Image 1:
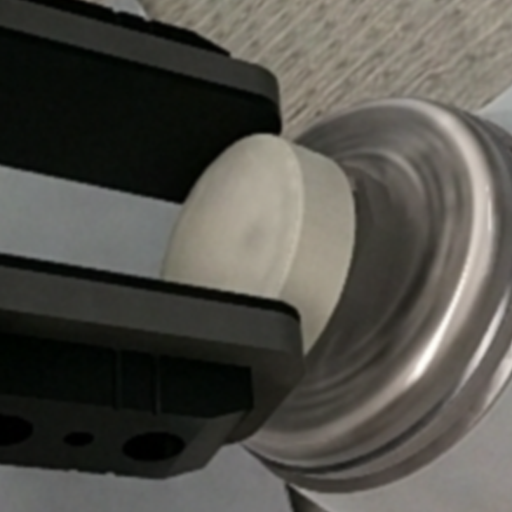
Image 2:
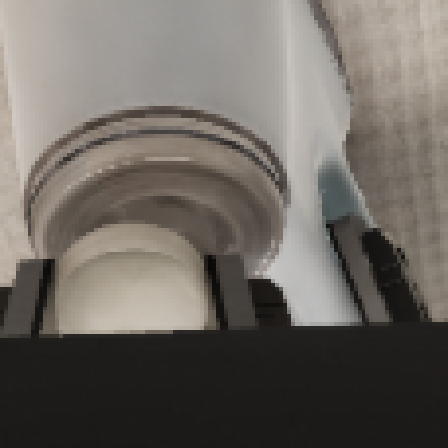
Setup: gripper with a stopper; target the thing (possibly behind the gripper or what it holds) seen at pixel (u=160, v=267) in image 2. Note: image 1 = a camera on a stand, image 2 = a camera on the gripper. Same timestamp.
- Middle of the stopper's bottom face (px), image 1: (278, 268)
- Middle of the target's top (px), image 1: (299, 242)
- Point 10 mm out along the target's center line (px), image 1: (245, 210)
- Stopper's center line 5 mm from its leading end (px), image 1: (245, 256)
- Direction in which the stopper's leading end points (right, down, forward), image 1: [0.71, 0.32, 0.62]
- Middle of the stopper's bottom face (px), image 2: (131, 284)
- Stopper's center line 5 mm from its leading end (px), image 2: (131, 300)
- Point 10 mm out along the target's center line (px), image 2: (162, 307)
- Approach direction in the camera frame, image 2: [-0.06, -0.74, 0.67]
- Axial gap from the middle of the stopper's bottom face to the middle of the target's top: 4.2 mm
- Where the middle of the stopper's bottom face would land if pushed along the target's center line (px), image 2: (130, 268)
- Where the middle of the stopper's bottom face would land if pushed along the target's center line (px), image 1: (300, 281)

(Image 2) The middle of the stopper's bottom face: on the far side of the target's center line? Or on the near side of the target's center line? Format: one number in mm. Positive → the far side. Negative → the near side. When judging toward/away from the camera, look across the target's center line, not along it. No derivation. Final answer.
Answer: -0.3

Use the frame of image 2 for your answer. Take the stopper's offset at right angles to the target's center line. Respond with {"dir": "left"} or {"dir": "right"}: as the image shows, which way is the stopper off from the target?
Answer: {"dir": "left"}

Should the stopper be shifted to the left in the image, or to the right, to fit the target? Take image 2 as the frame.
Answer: It should be shifted to the right.

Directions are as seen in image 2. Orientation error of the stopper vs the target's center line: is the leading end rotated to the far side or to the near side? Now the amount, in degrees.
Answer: 12.1° to the far side

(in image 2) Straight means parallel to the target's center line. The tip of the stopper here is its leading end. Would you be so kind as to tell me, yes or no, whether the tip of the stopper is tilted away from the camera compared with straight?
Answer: Yes
